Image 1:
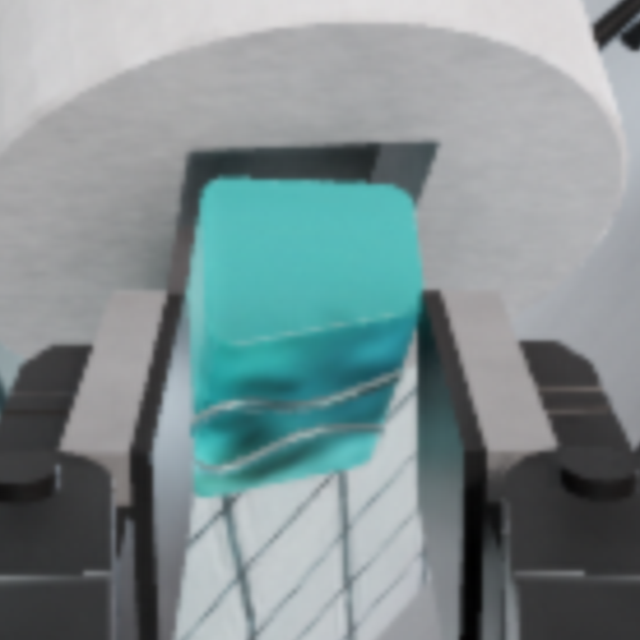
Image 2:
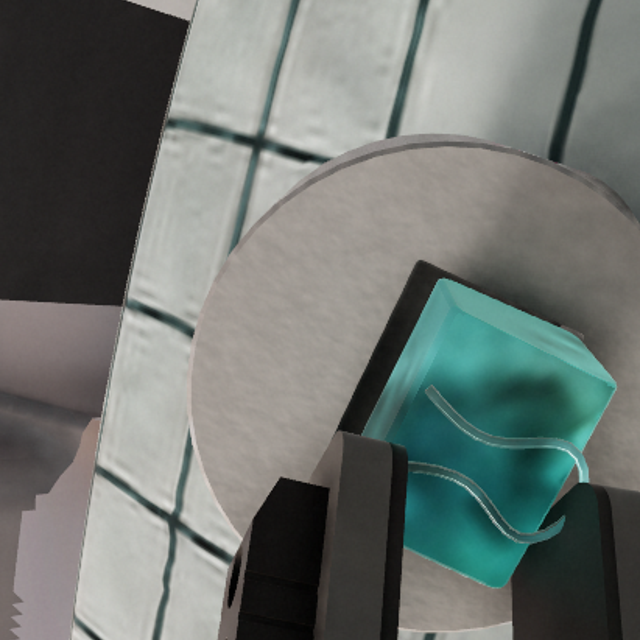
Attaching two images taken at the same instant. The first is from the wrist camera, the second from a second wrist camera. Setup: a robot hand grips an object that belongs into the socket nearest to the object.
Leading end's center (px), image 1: [287, 265]
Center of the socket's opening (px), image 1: [291, 240]
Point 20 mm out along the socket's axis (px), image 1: [324, 417]
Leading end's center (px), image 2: [459, 401]
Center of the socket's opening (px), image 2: [449, 407]
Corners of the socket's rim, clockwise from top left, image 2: [418, 258], [586, 335], [477, 543], [314, 475]
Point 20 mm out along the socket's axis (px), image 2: [462, 463]
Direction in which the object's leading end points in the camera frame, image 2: [-0.17, -0.21, 0.96]
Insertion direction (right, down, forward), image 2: [-0.10, -0.13, 0.99]
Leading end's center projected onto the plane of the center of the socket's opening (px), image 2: [457, 397]
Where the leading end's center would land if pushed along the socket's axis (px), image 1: [285, 250]
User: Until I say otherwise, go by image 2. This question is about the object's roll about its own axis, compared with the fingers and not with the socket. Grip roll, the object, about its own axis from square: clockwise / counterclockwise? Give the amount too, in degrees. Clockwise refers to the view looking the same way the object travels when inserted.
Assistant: 8° clockwise
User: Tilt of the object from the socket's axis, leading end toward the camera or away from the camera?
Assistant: Toward
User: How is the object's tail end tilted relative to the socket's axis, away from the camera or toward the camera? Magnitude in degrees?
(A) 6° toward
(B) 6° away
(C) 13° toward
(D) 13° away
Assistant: B
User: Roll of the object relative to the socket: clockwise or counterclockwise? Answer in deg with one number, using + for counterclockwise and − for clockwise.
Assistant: 0
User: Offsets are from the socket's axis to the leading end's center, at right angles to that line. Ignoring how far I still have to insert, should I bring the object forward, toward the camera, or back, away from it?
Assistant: I should bring it back.
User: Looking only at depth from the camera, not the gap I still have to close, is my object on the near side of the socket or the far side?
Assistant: It's on the near side.
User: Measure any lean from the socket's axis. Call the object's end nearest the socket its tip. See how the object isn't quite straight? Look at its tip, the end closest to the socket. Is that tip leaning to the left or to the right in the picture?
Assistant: Left
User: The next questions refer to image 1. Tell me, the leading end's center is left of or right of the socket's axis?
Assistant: Left
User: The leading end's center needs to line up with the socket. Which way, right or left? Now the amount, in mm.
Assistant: 0.8 mm right
